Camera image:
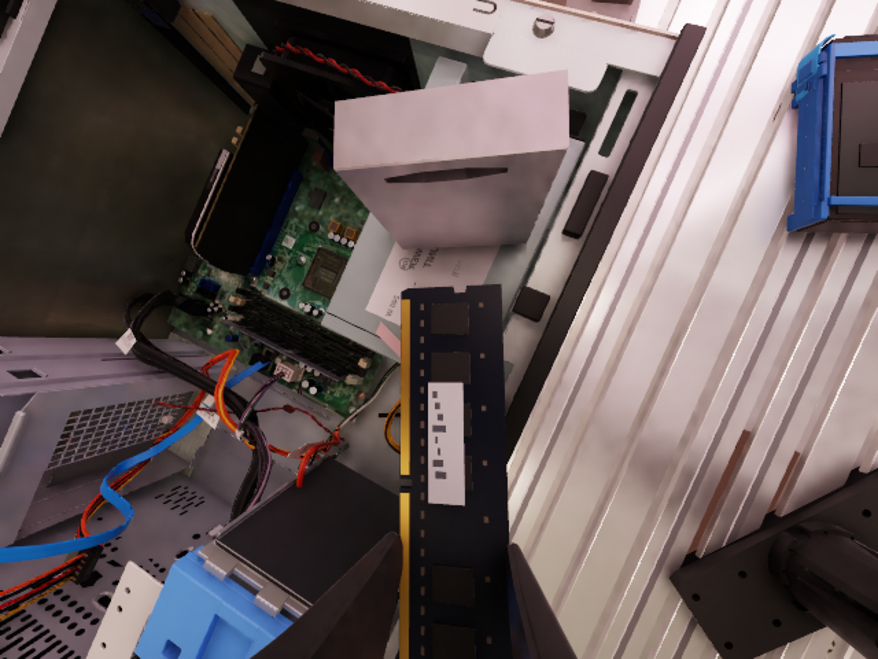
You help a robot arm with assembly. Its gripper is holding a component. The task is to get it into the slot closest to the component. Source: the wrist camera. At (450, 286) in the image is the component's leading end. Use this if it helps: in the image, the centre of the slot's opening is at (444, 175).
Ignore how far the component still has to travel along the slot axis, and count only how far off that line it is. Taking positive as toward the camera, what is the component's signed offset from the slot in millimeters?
-14.7 mm
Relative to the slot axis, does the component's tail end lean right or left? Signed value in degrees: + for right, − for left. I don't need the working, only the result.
1
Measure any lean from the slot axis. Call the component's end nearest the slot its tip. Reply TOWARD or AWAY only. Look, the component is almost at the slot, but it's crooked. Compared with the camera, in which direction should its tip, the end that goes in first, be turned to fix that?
TOWARD
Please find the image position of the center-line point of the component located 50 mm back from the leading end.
(452, 461)
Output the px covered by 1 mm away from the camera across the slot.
2.4
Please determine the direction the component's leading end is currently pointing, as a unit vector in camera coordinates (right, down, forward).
[-0.01, -0.99, 0.10]
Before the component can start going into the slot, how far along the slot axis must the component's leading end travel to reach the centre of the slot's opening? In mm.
25.3 mm
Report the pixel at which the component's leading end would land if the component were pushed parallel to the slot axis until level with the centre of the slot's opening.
(450, 204)
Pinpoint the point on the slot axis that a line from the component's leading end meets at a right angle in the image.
(443, 275)
